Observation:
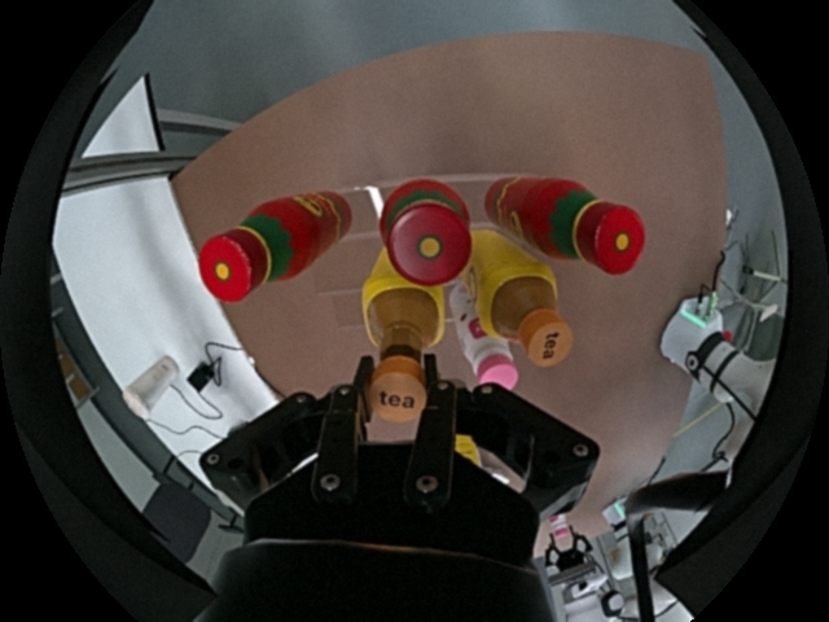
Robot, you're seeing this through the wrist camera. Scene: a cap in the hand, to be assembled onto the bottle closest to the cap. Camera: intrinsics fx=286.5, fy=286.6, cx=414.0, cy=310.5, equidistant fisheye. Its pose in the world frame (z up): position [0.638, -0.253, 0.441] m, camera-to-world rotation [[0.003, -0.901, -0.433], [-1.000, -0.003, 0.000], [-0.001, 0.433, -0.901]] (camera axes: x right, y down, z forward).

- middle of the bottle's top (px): (400, 359)
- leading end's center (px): (399, 379)
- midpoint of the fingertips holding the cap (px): (399, 371)
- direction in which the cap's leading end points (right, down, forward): [0.01, -0.28, 0.96]
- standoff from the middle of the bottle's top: 7.3 mm
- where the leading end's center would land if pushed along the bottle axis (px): (400, 371)
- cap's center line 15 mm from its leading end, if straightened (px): (398, 396)

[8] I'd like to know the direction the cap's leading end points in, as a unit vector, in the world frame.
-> [-0.17, -0.01, -0.99]

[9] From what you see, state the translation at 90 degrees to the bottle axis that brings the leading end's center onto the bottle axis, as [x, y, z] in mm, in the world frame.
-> [8.6, -0.4, 0.0]

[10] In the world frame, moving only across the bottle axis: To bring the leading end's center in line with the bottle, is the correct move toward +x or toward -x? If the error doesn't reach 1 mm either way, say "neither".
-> +x

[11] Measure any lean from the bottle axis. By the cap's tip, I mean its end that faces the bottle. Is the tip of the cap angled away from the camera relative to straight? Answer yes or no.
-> yes

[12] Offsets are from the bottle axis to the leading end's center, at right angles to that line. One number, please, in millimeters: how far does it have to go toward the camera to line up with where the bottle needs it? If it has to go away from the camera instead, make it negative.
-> +8.6 mm

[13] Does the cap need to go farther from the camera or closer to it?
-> Closer to the camera, by 8.6 mm.
